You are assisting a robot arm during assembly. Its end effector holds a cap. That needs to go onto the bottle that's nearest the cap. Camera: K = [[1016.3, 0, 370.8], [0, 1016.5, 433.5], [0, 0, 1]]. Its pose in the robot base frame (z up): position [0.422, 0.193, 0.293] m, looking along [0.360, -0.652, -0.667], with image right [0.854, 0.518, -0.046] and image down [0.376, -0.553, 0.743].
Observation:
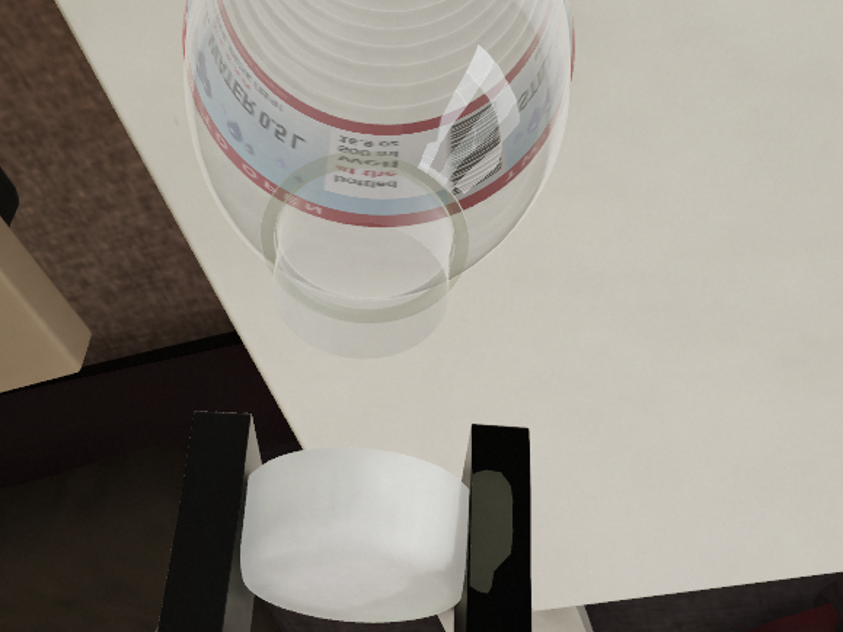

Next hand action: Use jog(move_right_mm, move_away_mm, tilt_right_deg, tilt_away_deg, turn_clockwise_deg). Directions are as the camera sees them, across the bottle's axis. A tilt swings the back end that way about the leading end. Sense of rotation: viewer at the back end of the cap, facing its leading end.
jog(-1.8, -14.0, 1, -14, 0)
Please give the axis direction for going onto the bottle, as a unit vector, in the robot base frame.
[0.00, 0.00, -1.00]
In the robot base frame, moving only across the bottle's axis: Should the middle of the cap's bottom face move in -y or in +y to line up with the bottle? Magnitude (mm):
11.6 mm +y
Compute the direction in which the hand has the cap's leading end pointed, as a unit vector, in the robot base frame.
[-0.10, 0.22, -0.97]
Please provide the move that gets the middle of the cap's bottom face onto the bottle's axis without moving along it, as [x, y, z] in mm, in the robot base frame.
[-8.1, 11.6, 0.0]
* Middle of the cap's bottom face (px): (359, 499)
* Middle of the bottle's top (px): (360, 295)
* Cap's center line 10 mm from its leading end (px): (353, 576)
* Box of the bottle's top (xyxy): [271, 222, 448, 359]
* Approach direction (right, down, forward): [0.05, -0.74, 0.67]
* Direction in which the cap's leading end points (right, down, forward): [0.07, -0.88, 0.47]
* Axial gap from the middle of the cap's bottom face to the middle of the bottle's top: 21.6 mm
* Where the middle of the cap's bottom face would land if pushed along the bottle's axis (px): (368, 374)
